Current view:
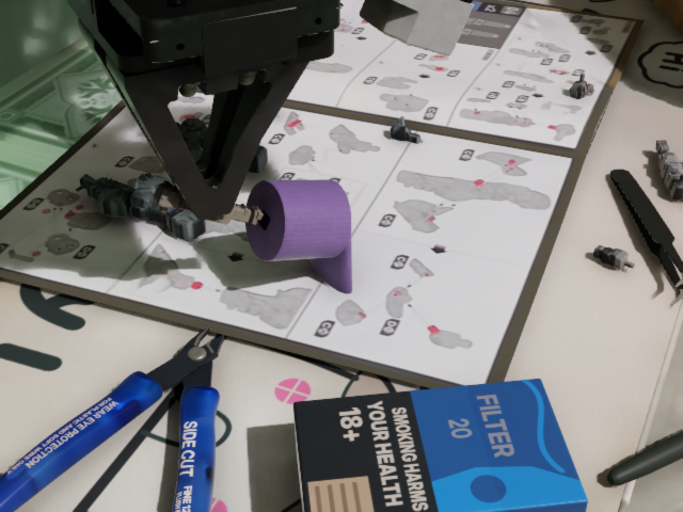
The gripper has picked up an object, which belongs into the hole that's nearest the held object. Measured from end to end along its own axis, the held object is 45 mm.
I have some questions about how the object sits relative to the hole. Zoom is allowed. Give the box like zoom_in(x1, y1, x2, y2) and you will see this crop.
zoom_in(200, 160, 310, 270)
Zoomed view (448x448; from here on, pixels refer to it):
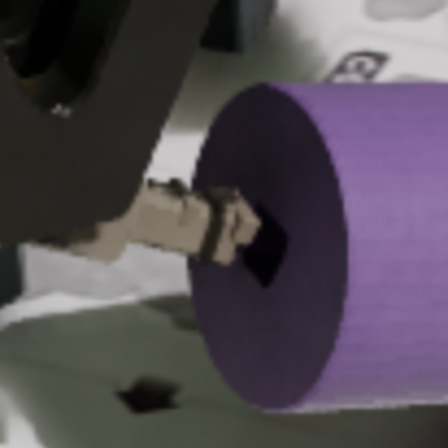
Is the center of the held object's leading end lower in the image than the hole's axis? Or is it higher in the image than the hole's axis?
higher
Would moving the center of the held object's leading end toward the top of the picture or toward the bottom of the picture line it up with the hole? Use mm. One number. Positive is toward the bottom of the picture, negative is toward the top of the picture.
1.6
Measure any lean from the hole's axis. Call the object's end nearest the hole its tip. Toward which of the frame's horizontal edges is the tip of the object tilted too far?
Toward the bottom edge
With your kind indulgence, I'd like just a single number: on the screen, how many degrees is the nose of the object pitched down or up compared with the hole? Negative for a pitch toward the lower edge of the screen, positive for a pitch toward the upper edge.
-13.1°
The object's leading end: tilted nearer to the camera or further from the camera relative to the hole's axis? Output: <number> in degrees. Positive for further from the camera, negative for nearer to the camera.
3.6
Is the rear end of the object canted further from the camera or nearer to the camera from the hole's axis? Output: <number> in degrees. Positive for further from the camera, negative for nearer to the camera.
-3.6
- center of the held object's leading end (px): [236, 232]
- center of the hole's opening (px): [264, 248]
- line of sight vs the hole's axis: 60.1°
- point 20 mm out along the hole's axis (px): [82, 255]
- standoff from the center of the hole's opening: 2.1 mm
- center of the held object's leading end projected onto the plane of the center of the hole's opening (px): [254, 232]
